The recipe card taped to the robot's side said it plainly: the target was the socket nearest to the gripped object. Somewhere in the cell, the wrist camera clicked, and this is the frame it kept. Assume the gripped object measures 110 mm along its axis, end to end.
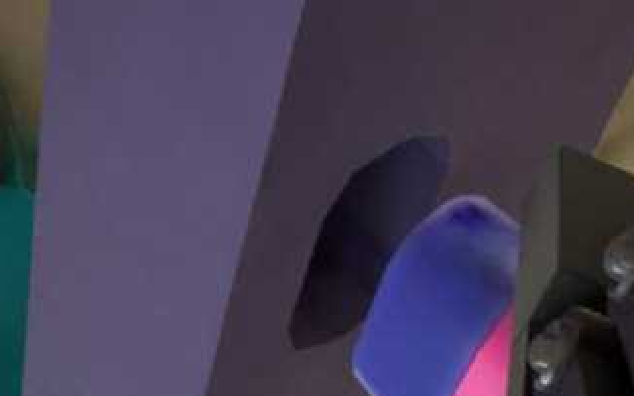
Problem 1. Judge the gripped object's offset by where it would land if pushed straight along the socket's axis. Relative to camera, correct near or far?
Far
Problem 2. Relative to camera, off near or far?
Near
